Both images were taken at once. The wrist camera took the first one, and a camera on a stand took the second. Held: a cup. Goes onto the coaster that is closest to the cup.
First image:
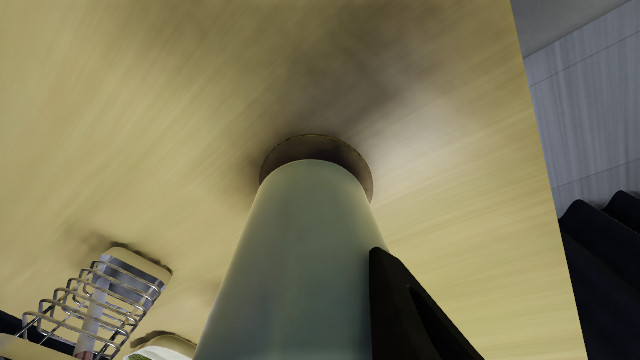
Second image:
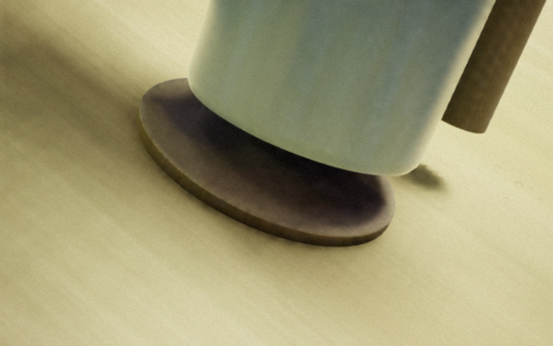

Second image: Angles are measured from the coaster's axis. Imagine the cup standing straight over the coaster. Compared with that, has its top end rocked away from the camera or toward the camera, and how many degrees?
Away from the camera, 8 degrees.
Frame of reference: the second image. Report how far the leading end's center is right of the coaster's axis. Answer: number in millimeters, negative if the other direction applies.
5.0
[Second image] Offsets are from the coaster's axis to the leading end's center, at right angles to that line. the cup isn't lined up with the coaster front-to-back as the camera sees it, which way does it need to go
forward, toward the camera
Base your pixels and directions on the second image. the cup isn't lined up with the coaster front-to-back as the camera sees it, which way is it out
back, away from the camera
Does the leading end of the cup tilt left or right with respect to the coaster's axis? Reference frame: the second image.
right
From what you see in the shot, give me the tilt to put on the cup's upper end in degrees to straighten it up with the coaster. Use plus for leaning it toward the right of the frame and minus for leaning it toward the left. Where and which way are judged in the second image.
4°
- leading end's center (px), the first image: (311, 206)
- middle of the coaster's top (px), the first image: (314, 190)
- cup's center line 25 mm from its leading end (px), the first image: (311, 231)
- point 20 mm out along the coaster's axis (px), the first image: (310, 206)
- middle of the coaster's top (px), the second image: (271, 149)
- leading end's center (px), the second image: (302, 120)
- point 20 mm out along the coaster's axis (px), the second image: (296, 97)
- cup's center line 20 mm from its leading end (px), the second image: (325, 62)
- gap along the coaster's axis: 13.1 mm
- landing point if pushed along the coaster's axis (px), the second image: (286, 154)
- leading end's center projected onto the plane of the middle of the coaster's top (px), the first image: (313, 196)
